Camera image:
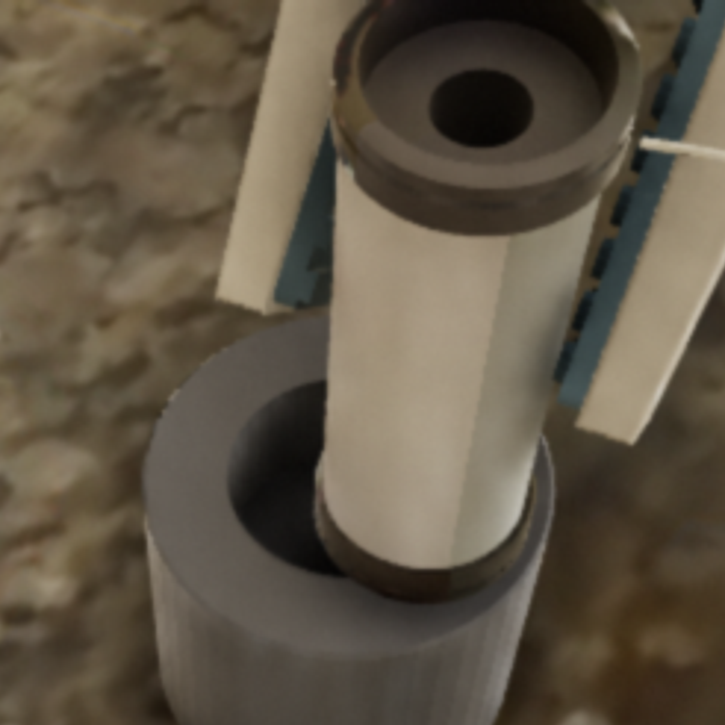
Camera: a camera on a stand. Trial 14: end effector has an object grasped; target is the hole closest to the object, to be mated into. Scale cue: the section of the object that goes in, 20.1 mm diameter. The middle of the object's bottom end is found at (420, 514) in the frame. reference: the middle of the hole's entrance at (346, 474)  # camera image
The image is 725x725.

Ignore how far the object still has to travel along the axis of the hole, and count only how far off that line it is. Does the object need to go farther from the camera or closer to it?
Farther from the camera, by 3.8 mm.
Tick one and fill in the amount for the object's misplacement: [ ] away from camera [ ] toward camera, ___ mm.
Toward camera, 3.8 mm
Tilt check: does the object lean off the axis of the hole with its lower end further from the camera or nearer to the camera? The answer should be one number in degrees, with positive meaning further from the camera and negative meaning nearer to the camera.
+2
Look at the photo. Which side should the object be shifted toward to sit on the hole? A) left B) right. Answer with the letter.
A
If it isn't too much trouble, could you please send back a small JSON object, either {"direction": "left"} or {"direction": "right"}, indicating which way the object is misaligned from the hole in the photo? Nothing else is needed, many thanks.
{"direction": "right"}
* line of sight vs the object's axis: 30°
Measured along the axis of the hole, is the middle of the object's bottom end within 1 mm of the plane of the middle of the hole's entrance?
yes
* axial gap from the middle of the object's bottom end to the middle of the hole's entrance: 0.3 mm
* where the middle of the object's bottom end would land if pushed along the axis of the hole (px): (420, 515)
